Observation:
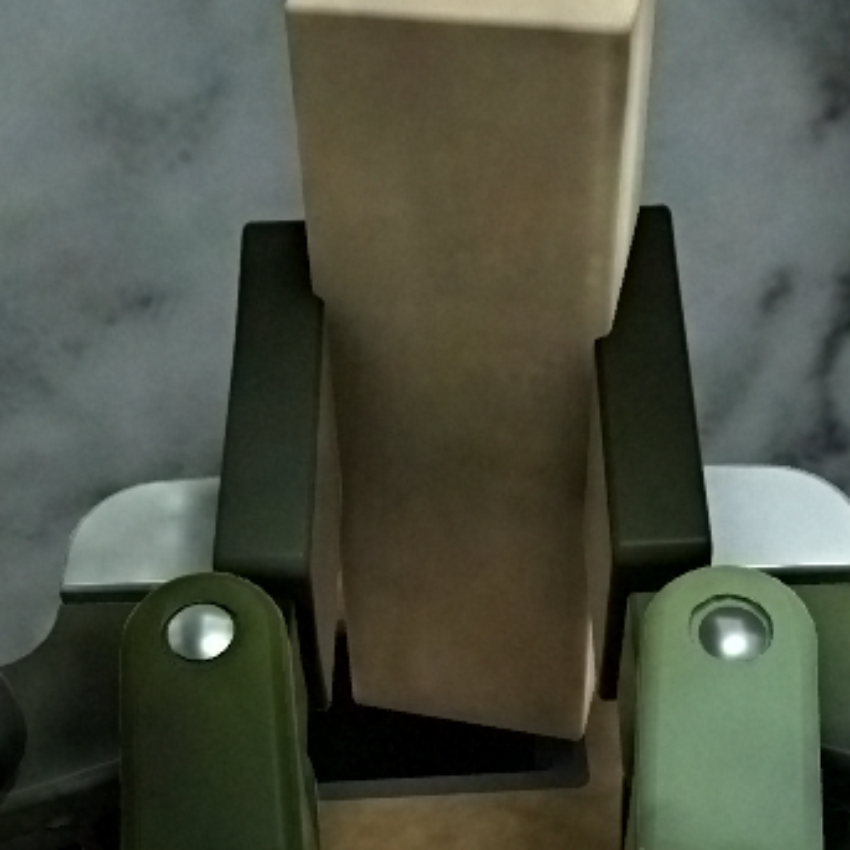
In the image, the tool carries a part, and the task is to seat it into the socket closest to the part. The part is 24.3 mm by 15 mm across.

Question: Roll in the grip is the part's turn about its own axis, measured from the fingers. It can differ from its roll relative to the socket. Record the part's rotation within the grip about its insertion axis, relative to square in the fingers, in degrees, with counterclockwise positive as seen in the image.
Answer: -13°
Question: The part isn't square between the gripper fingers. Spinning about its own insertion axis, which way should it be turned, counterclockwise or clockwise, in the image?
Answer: counterclockwise
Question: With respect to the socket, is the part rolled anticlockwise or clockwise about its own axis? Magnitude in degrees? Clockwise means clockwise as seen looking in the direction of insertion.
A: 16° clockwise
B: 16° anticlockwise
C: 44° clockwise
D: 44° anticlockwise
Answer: A
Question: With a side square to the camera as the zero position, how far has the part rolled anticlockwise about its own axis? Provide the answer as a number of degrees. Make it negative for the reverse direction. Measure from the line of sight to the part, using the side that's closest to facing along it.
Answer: -13
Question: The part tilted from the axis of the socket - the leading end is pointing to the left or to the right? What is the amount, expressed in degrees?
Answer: 0°
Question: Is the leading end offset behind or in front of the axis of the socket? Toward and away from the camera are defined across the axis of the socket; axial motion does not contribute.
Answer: Behind
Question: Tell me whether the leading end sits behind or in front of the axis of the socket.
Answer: Behind
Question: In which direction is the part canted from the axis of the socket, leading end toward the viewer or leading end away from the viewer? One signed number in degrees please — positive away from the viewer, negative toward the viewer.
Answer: 0
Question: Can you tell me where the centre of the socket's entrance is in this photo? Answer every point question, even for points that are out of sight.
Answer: (406, 702)
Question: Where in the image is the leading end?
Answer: (480, 671)
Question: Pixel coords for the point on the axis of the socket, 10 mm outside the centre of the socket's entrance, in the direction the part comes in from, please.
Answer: (402, 640)
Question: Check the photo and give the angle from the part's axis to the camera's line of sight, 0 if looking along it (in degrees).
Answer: 41°
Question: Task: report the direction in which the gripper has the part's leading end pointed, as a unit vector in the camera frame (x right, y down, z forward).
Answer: [0.08, 0.64, 0.76]
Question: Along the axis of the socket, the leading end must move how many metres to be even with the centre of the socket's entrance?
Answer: 0.0030 m
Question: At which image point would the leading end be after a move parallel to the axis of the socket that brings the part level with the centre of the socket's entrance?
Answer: (480, 690)
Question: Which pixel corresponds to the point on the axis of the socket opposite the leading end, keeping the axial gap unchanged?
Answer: (405, 684)
